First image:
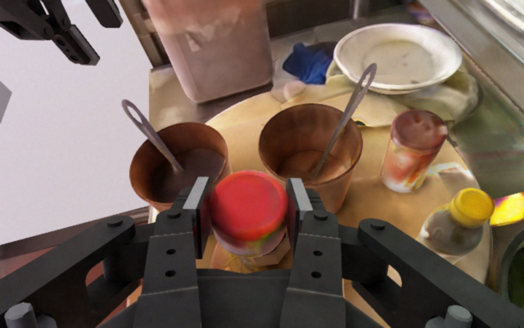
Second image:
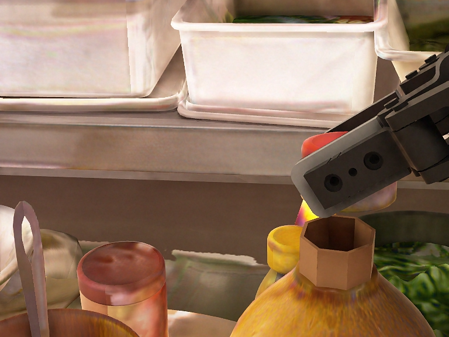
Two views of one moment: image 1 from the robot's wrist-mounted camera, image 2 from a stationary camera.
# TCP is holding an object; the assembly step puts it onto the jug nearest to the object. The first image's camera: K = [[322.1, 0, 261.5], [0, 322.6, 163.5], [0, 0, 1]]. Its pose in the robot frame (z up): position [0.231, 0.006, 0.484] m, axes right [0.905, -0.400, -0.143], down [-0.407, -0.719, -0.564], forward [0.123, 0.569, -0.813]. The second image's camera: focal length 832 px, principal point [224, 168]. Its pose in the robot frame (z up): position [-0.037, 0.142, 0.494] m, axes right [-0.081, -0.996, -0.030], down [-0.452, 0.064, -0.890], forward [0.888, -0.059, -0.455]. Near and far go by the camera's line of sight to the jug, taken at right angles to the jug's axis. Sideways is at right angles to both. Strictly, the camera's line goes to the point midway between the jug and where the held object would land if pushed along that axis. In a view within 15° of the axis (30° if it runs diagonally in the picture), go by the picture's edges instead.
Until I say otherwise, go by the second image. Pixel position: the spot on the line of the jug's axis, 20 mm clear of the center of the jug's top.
[339, 188]

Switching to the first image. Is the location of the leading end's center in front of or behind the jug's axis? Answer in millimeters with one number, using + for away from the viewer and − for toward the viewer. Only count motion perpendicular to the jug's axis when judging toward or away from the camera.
-2.5

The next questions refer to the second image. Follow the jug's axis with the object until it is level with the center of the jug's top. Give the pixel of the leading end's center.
[346, 238]

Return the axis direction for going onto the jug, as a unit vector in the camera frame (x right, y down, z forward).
[0.03, 0.89, 0.46]

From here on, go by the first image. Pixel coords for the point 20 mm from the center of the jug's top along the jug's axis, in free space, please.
[256, 214]

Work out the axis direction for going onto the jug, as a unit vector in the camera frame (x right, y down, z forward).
[0.14, 0.56, 0.81]

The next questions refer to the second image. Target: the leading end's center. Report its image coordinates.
[347, 197]

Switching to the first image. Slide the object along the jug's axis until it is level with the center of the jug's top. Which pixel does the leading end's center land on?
[255, 237]

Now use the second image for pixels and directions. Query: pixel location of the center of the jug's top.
[338, 232]

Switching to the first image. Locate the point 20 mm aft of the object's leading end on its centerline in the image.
[249, 202]

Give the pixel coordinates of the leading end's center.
[249, 223]

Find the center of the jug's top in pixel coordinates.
[261, 230]

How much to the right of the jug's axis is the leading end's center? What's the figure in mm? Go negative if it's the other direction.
-4.7

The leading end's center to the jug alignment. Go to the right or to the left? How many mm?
Right, 4.7 mm

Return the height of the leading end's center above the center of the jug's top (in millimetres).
18.3 mm

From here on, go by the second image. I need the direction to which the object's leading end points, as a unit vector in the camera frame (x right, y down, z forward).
[0.02, 0.96, 0.29]

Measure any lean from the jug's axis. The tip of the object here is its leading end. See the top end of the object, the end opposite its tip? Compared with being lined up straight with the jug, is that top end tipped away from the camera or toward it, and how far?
Away from the camera, 10 degrees.
